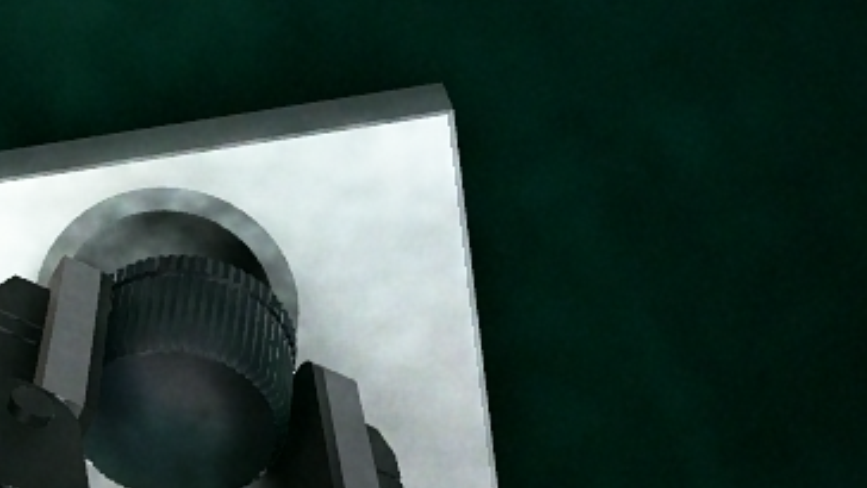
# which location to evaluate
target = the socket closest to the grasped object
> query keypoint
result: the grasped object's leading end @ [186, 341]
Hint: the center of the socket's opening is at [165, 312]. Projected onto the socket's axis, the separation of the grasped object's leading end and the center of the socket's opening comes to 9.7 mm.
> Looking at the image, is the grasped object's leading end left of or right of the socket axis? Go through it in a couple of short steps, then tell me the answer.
Leading end at [186, 341], socket at [165, 312]
Gap along the axis ≈ 9.7 mm
Pushed straight in, it lands at [189, 312]
Its miss has a component of 23.6 px right
Scale that way ≈ 7.06 px/mm
Offset = 23.6 / 7.06 = 3.3 mm
Answer: Right

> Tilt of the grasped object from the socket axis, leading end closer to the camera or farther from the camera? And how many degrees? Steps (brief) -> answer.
If it were straight, the grasped object would be seen about 25° from end-on
It's seen about 41° from end-on
Its tail end leans 41 - 25 = 16° farther from the camera, so its leading end points closer to the camera
Answer: 16° closer

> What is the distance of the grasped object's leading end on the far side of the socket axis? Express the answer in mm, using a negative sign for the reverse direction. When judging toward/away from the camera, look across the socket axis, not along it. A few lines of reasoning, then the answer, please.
Leading end at [186, 341], socket at [165, 312]
Gap along the axis ≈ 9.7 mm
Pushed straight in, it lands at [189, 312]
Its miss has a component of 2.3 px closer to the camera
Scale that way ≈ 6.46 px/mm
Offset = 2.3 / 6.46 = 0.4 mm
Answer: -0.4

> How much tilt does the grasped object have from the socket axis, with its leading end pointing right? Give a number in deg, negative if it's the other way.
2

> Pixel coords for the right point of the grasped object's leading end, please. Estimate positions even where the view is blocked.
[296, 356]

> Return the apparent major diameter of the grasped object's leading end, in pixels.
221

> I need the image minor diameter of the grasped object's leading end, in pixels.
165

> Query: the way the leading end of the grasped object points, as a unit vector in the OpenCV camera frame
[0.13, -0.60, 0.79]

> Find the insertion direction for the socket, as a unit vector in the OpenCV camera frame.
[0.08, -0.36, 0.93]
